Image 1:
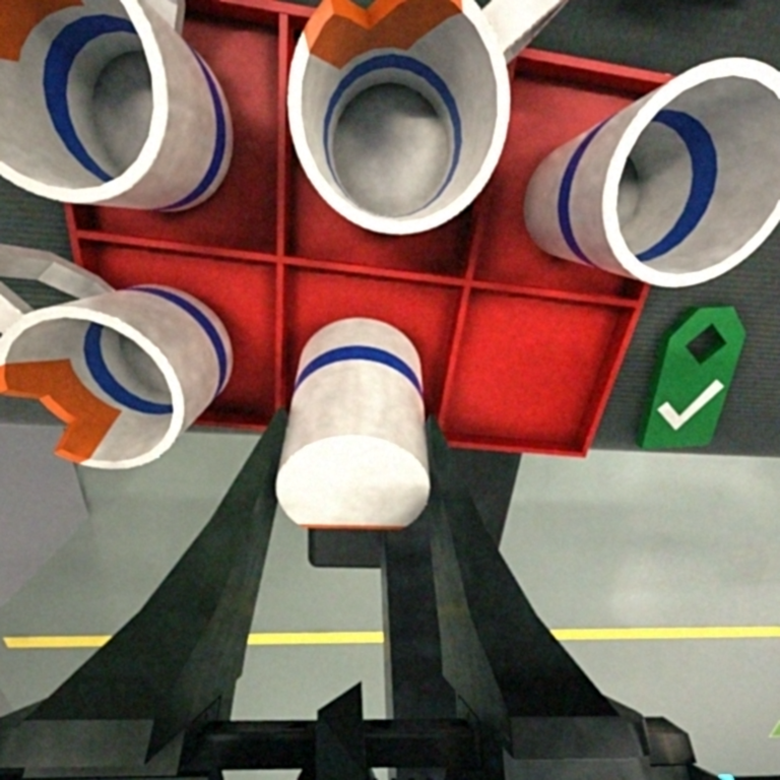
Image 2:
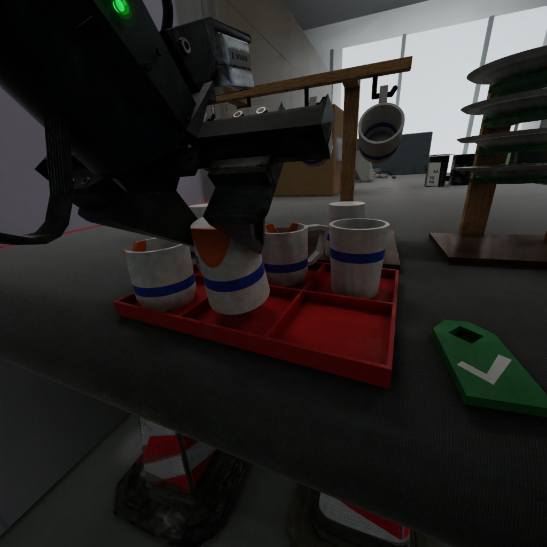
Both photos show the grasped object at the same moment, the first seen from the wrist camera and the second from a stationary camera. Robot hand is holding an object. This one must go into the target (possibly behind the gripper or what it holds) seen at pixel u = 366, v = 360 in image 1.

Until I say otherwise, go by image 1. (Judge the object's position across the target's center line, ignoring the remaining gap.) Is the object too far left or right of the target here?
left

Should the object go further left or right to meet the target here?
right

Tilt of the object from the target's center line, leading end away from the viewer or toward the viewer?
Toward

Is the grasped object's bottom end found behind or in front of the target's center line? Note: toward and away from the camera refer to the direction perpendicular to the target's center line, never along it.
Behind
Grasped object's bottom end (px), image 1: (360, 373)
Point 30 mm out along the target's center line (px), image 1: (366, 386)
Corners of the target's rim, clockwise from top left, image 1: (283, 262), (464, 285), (434, 440), (280, 427)
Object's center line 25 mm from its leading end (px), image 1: (358, 408)
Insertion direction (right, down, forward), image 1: [-0.05, -0.39, 0.92]
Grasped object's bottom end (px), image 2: (239, 294)
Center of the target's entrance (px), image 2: (244, 302)
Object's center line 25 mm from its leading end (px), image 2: (233, 269)
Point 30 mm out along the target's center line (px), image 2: (241, 270)
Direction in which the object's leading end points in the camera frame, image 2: [0.13, 0.84, 0.53]
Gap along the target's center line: 9 mm
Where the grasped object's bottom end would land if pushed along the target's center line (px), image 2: (240, 303)
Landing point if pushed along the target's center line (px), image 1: (361, 367)

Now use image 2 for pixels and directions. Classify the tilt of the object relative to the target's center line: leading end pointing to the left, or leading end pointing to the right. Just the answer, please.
Right

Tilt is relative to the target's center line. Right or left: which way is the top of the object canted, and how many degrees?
Left, 6 degrees

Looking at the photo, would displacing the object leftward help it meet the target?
No

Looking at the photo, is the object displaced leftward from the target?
Yes
